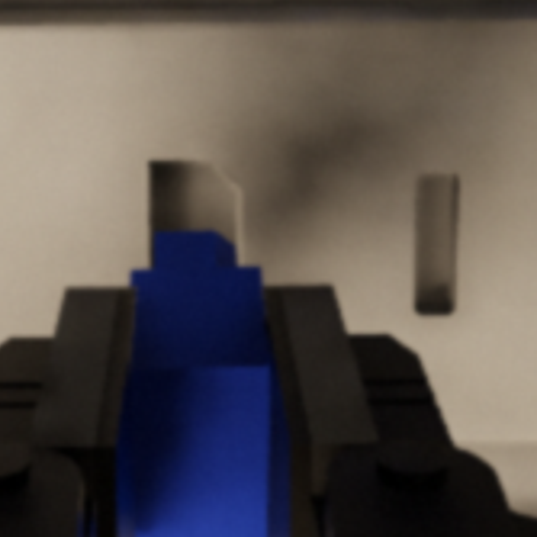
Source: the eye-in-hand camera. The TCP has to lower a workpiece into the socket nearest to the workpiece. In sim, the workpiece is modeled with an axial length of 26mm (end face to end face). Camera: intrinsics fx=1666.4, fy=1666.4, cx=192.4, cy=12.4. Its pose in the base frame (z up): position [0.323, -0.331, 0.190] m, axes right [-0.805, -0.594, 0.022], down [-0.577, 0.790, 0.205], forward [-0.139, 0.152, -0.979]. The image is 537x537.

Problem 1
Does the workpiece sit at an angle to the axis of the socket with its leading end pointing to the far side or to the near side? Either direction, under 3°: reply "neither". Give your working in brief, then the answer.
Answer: If it were straight, the workpiece would be seen about 22° from end-on
It's seen about 34° from end-on
Its tail end leans 34 - 22 = 12° to the far side, so its leading end points to the near side
=> near side
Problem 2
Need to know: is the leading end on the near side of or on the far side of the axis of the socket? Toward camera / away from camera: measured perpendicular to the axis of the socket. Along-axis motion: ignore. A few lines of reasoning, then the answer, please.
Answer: Leading end at (197, 298), socket at (195, 241)
Gap along the axis ≈ 12.0 mm
Pushed straight in, it lands at (194, 258)
Its miss has a component of 16.2 px to the far side
Scale that way ≈ 8.59 px/mm
Offset = 16.2 / 8.59 = 1.9 mm
=> far side
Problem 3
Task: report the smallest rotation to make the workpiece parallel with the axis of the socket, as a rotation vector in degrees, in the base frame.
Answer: [11, 7, 0]
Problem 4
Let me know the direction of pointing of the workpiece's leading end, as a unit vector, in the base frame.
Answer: [0.12, -0.19, -0.98]
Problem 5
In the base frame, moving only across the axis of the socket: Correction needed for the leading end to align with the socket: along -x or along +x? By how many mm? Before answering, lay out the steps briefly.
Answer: Move right ≈ 0.2 mm, along [-0.76, -0.64, 0.00]
Move to the far side ≈ -1.9 mm, along [-0.64, 0.76, 0.00]
x: 0.2 × -0.76 + -1.9 × -0.64 = 1.1 mm
=> +x, 1.1 mm
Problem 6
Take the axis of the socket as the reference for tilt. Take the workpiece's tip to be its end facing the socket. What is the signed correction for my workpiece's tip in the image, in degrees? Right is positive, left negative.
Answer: -2°
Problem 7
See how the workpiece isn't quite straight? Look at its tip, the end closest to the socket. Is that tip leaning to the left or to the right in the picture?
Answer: Right
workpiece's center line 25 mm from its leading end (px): (200, 457)
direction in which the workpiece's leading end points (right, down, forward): [-0.01, -0.42, 0.91]
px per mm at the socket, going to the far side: 8.6
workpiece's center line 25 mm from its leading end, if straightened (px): (204, 403)
